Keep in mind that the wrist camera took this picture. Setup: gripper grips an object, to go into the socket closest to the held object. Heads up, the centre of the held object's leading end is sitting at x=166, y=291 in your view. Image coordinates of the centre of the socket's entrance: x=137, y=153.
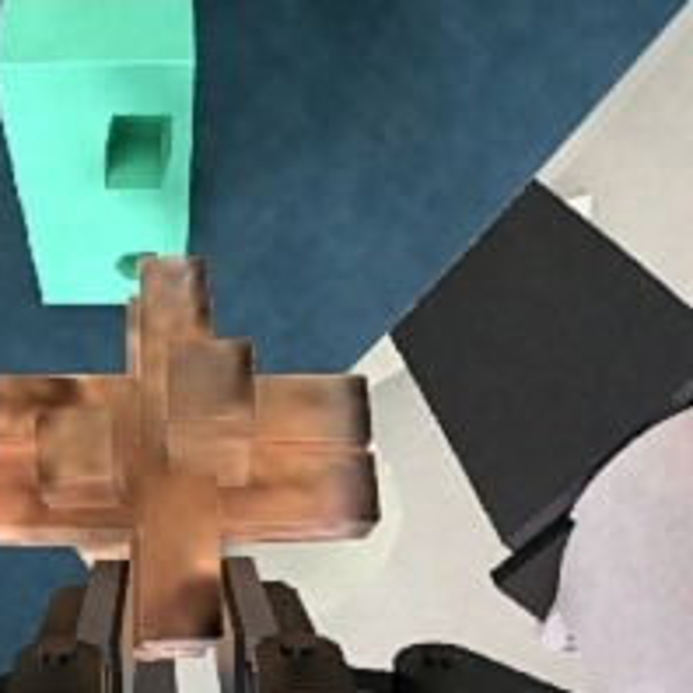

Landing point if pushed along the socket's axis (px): x=165, y=127
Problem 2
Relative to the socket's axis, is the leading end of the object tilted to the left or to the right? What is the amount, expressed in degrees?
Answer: 0 degrees
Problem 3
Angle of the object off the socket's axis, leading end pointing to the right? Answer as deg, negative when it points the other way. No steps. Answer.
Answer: 0
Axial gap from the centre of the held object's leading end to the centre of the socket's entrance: 44.9 mm
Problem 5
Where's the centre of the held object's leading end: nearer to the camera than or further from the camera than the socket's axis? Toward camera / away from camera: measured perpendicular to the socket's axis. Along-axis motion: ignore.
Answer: Nearer
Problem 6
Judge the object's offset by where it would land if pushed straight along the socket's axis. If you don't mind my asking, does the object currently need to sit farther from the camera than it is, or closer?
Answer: farther
